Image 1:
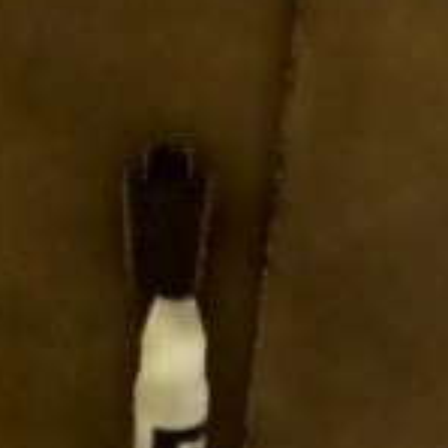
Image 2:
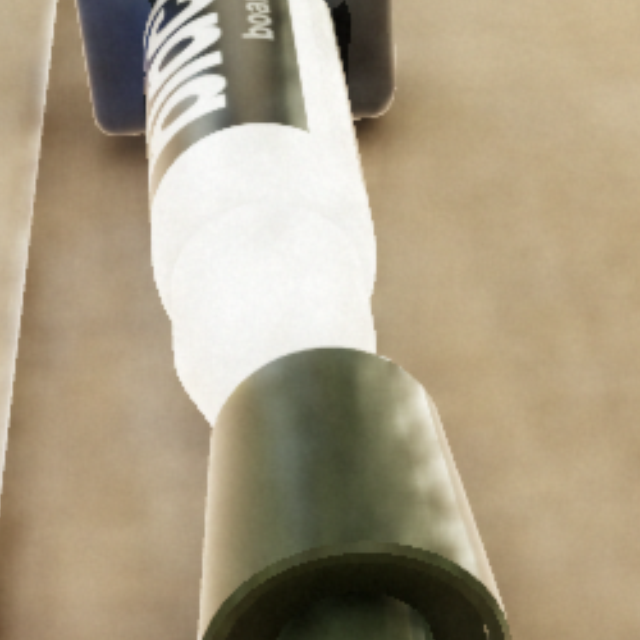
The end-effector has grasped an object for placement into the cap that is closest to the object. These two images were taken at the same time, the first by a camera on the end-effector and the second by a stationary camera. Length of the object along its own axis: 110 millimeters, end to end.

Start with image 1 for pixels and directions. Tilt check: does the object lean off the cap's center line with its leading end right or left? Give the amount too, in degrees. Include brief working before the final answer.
Leading end at (175,296)
30 mm back along its center line: (170,417)
If it were straight, that would be at (169,418)
The difference has a component of 0.7 px right
At about 4.14 px/mm, that's 0.7 / 4.14 = 0.2 mm
Its back end leans asin(0.2 / 30) = 0° that way
Answer: 0°
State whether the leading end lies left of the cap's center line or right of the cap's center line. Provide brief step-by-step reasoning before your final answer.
Leading end at (175,296), cap at (163,285)
Gap along the axis ≈ 2.4 mm
Pushed straight in, it lands at (175,285)
Its miss has a component of 12.2 px right
Scale that way ≈ 4.58 px/mm
Offset = 12.2 / 4.58 = 2.7 mm
Answer: Right
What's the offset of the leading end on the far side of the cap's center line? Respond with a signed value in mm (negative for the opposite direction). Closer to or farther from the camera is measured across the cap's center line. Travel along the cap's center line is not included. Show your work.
Image 1: leading end at (175,296), cap at (163,285)
Image 2: leading end at (284,428), cap at (326,442)
Let g be the gap along the axis, d the offset away from image 1's camera, and s the offset to the right in image 1
s ≈ 2.7 mm
In image 1 it looks 2.2 mm out along the axis: 0.96 g - 0.27 d = 2.2
In image 2 it looks 1.3 mm out along the axis: 0.58 g - 0.81 d + 0.06 s = 1.3
Solving: g = 2.4 mm, d = 0.3 mm
Answer: +0.3
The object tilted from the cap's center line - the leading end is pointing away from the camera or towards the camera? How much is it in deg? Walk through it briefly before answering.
Leading end at (175,296)
30 mm back along its center line: (170,417)
If it were straight, that would be at (169,418)
The difference has a component of 0.4 px away from the camera
At about 1.85 px/mm, that's 0.4 / 1.85 = 0.2 mm
Its back end leans asin(0.2 / 30) = 0° that way
Answer: 0°
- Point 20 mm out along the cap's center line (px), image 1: (160,370)
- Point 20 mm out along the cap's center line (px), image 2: (305,287)
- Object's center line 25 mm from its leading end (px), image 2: (263,246)
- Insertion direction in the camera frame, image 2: [0.10, 0.62, -0.77]
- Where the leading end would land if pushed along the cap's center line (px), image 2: (286,449)
